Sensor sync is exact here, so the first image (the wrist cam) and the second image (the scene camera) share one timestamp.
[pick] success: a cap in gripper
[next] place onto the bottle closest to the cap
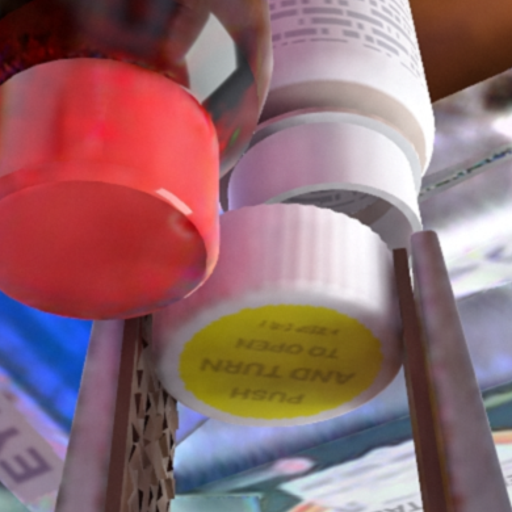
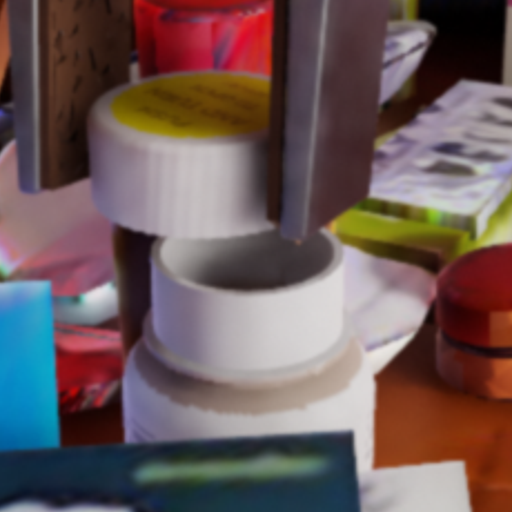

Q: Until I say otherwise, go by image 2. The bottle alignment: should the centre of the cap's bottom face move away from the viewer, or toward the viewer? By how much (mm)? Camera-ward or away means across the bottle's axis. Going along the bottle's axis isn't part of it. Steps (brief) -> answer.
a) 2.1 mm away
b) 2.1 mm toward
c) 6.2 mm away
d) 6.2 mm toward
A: Image 2: leading end at (206, 190), bottle at (246, 250)
Image 1: leading end at (276, 285), bottle at (327, 249)
Let g be the gap along the axis, d the offset away from image 2's camera, and s the offset to the right in image 2
s ≈ -6.5 mm
In image 2 it looks 9.8 mm out along the axis: 0.9 g + 0.44 d + 0.01 s = 9.8
In image 1 it looks 4.6 mm out along the axis: 0.77 g - 0.56 d - 0.3 s = 4.6
Solving: g = 7.9 mm, d = 6.2 mm
=> d
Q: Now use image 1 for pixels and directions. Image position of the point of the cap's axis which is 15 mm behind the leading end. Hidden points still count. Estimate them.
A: (281, 365)
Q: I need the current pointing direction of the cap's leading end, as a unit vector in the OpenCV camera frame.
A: [-0.07, -0.79, 0.62]
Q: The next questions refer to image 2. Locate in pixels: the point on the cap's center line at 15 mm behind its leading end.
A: (203, 104)
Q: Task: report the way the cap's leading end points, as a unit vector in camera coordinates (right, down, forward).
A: [0.04, 0.92, 0.38]
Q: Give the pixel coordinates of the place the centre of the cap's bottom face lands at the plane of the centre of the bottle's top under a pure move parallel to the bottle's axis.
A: (207, 234)
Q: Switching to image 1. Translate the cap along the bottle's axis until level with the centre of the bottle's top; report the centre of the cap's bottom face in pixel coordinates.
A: (273, 245)
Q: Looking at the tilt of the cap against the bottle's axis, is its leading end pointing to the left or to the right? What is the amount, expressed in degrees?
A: Right, 1 deg
